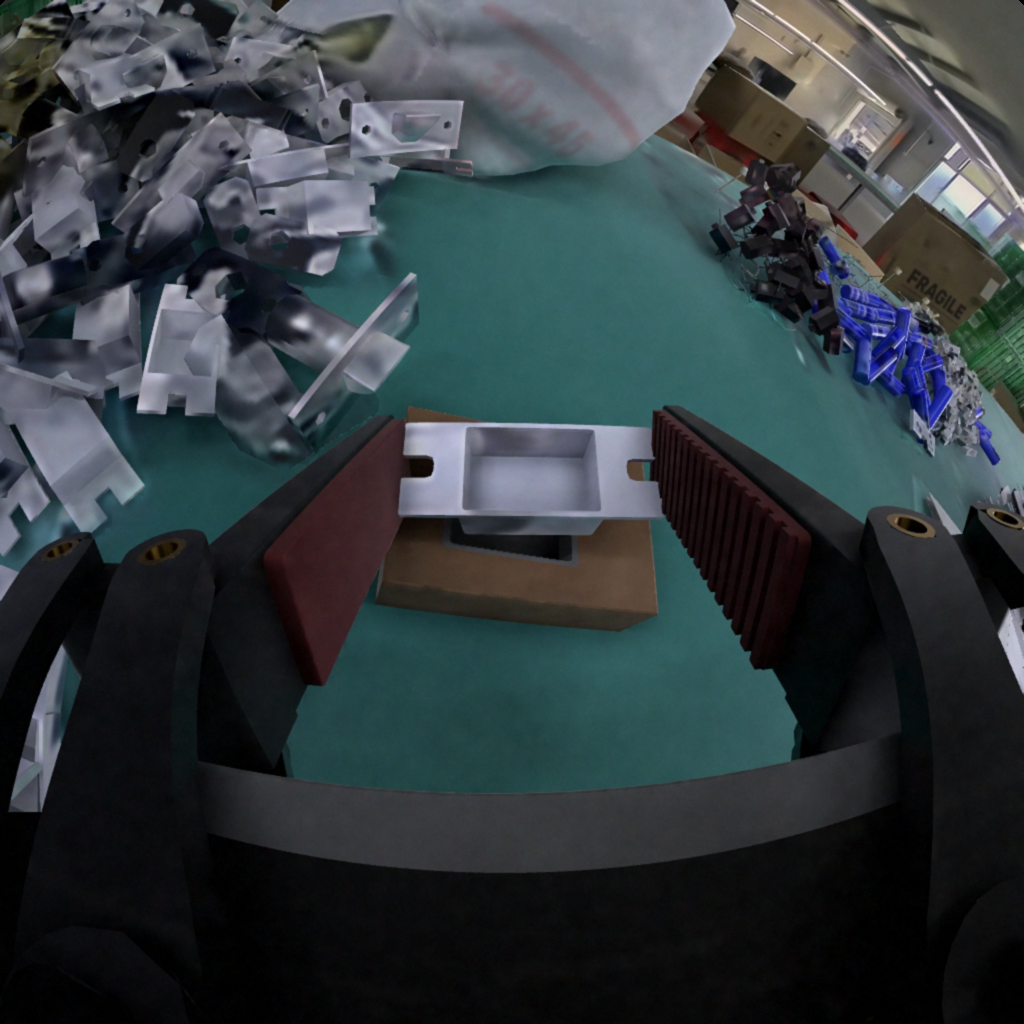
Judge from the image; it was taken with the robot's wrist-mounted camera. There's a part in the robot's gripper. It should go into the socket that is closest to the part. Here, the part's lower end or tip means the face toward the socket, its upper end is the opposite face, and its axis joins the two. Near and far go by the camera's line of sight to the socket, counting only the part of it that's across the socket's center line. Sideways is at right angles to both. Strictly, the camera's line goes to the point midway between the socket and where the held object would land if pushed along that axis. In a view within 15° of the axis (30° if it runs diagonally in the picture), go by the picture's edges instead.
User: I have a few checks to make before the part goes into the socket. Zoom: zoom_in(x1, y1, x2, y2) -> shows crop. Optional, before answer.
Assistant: zoom_in(430, 360, 680, 610)
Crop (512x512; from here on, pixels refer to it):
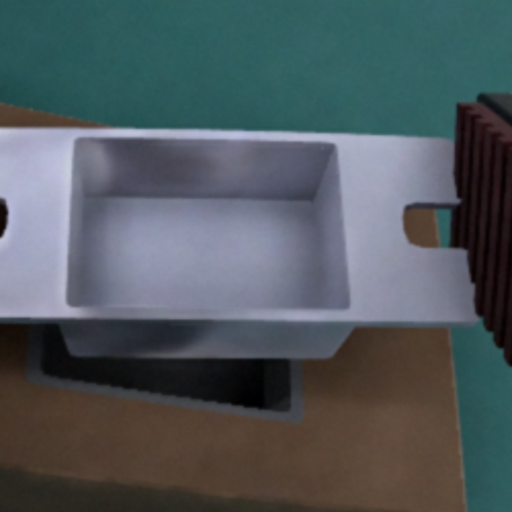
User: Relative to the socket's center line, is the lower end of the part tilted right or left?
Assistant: right
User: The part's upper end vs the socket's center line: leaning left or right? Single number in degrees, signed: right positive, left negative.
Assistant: -13
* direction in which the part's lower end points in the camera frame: [-0.03, 0.39, 0.92]
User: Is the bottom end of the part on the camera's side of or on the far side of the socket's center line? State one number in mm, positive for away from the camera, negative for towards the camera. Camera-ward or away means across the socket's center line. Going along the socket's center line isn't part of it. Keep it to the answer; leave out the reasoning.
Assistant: 0
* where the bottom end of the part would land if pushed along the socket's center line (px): (171, 311)
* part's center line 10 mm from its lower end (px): (205, 238)
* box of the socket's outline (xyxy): [40, 206, 291, 413]
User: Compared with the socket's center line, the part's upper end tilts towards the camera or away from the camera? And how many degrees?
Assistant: towards, 13°
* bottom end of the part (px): (200, 274)
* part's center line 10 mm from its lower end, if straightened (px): (230, 236)
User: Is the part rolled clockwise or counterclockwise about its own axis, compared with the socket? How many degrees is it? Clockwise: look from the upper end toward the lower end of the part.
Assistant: counterclockwise, 2°
